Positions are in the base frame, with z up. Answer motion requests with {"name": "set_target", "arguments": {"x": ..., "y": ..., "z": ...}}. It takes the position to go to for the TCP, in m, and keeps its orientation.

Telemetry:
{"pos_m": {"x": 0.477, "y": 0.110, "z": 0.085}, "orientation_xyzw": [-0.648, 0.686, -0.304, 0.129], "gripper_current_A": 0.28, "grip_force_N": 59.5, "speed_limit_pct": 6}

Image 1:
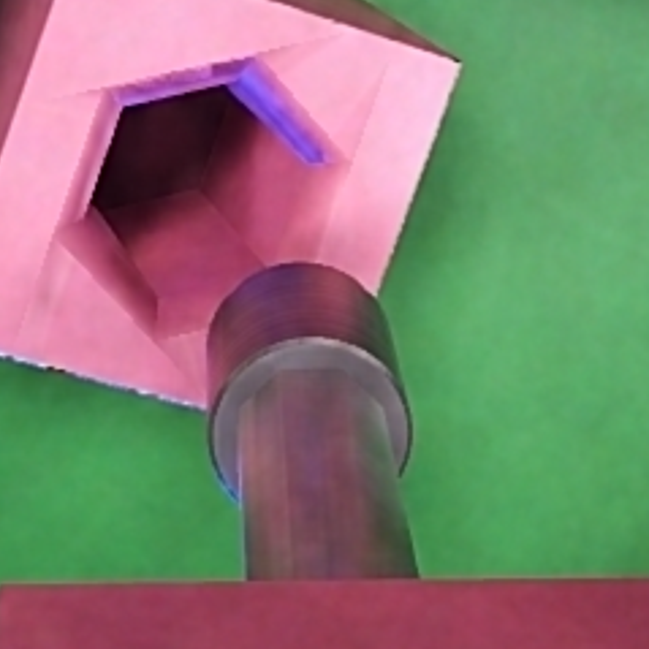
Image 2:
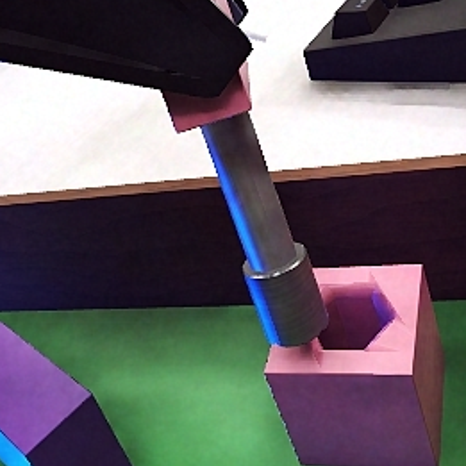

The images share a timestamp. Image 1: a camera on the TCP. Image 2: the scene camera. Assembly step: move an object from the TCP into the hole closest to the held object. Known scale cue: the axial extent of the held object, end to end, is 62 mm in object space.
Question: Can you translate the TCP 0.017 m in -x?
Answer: {"name": "set_target", "arguments": {"x": 0.460, "y": 0.110, "z": 0.085}}

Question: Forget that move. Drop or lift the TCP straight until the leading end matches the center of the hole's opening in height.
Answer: {"name": "set_target", "arguments": {"x": 0.477, "y": 0.110, "z": 0.080}}
